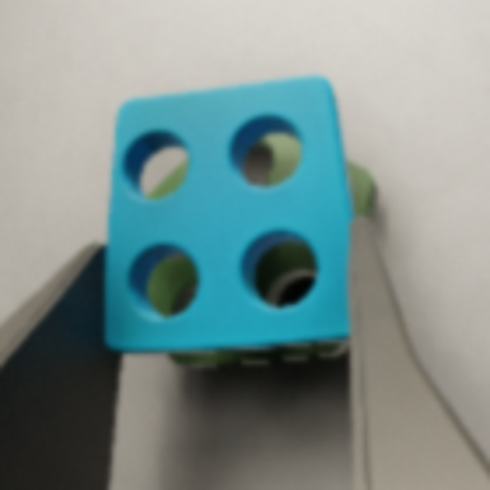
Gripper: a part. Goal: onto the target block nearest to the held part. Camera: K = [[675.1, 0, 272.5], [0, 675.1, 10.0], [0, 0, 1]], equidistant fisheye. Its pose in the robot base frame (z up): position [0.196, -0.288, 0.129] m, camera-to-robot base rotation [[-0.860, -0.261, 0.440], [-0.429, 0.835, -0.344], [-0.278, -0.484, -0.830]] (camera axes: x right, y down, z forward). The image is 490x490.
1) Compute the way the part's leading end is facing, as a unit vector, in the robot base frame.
[0.07, 0.02, -1.00]

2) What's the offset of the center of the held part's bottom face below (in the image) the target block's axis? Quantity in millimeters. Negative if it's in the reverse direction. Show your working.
Leading end at (233, 221), target block at (245, 243)
Gap along the axis ≈ 11.1 mm
Pushed straight on, it lands at (253, 233)
Its miss has a component of 8.8 px up in the image
Scale that way ≈ 5.15 px/mm
Offset = 8.8 / 5.15 = 1.7 mm
Answer: -1.7

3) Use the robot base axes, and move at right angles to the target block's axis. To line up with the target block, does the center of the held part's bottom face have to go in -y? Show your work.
Move right ≈ -1.6 mm, along [-0.89, -0.45, 0.00]
Move down in the image ≈ 1.7 mm, along [-0.45, 0.89, 0.00]
y: -1.6 × -0.45 + 1.7 × 0.89 = 2.2 mm
Answer: No

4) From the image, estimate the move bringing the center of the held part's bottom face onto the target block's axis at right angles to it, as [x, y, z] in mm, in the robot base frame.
[0.6, 2.2, 0.0]

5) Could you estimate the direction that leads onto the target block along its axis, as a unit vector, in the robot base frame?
[0.00, 0.00, -1.00]

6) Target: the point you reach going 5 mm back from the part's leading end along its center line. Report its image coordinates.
(226, 215)
